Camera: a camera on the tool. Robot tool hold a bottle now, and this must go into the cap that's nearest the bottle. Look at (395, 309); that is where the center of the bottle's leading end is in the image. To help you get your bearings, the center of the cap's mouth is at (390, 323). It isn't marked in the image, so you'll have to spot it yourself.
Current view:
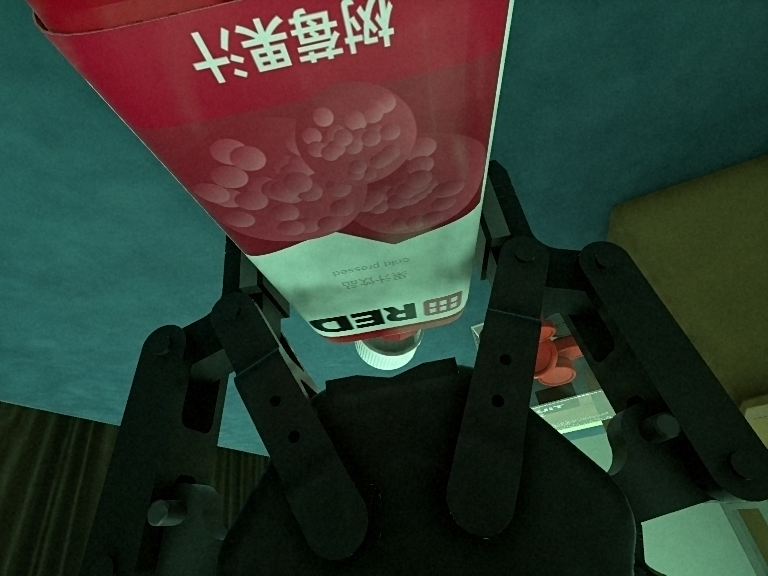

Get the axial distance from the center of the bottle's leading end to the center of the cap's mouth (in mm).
18
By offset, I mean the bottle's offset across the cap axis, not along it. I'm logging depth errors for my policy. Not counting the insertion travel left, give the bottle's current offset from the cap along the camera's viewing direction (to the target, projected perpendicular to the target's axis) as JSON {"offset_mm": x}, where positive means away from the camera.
{"offset_mm": -1}
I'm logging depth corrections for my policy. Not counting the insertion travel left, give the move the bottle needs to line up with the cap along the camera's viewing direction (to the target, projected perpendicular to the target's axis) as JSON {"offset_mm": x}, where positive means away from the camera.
{"offset_mm": 1}
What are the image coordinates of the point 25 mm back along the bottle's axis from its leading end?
(389, 290)
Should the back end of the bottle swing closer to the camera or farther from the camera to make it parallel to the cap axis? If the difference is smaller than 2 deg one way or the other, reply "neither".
Farther
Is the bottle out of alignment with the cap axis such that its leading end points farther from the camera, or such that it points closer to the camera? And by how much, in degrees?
13 deg farther
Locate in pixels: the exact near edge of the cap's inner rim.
(382, 351)
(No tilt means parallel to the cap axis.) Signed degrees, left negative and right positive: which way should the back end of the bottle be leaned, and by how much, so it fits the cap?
+11°
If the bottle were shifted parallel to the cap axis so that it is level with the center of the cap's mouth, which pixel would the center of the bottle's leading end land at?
(390, 326)
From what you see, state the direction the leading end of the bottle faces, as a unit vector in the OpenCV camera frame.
[0.13, 0.40, 0.91]
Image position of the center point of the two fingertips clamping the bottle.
(364, 192)
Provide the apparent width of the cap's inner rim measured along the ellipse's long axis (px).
63
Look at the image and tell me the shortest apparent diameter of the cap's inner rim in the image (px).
55
